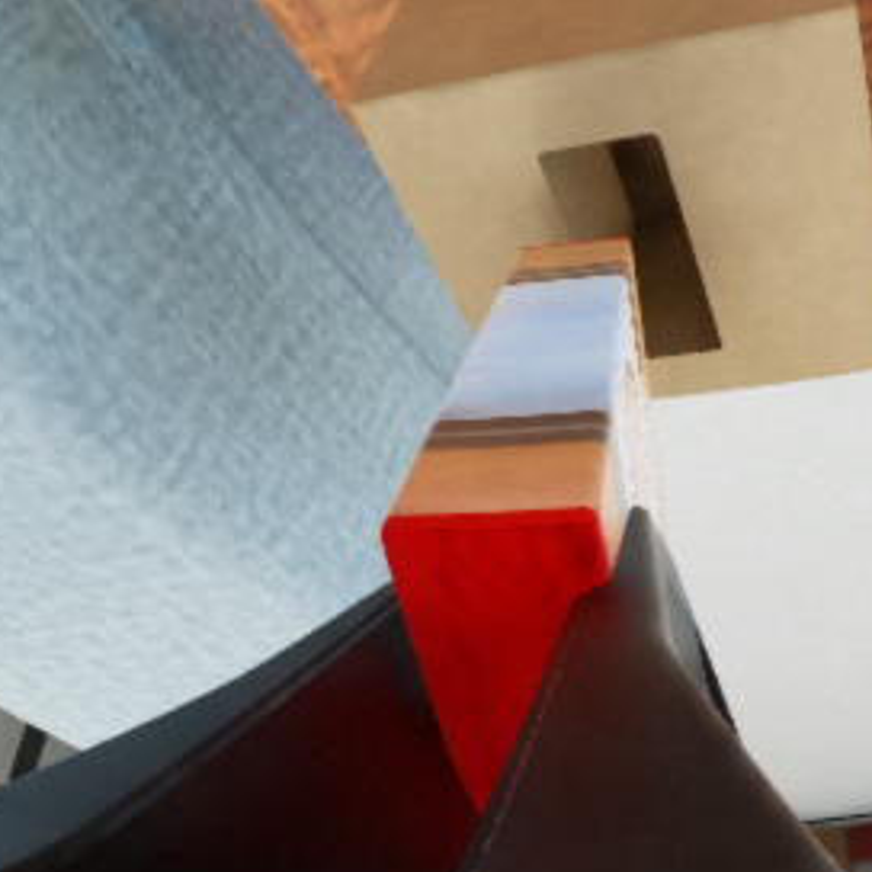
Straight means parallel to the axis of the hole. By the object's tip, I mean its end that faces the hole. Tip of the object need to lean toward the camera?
Yes
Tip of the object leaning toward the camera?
No
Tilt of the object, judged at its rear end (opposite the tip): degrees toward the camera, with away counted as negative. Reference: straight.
28°
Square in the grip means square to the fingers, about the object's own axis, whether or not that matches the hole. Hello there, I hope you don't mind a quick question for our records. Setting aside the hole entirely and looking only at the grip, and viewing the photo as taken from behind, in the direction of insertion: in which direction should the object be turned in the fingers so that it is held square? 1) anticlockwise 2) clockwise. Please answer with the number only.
1
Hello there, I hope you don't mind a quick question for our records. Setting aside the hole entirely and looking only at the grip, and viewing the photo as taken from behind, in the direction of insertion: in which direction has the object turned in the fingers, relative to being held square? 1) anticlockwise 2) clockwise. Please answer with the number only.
2
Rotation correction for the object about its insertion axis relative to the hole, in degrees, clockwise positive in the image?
-7
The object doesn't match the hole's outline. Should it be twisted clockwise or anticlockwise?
anticlockwise
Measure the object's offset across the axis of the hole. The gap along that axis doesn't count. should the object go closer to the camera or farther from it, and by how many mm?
closer to the camera, 10.1 mm
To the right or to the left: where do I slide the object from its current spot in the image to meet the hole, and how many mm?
To the right, 4.9 mm
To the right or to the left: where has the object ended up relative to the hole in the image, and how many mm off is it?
To the left, 4.9 mm
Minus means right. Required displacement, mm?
-4.9 mm
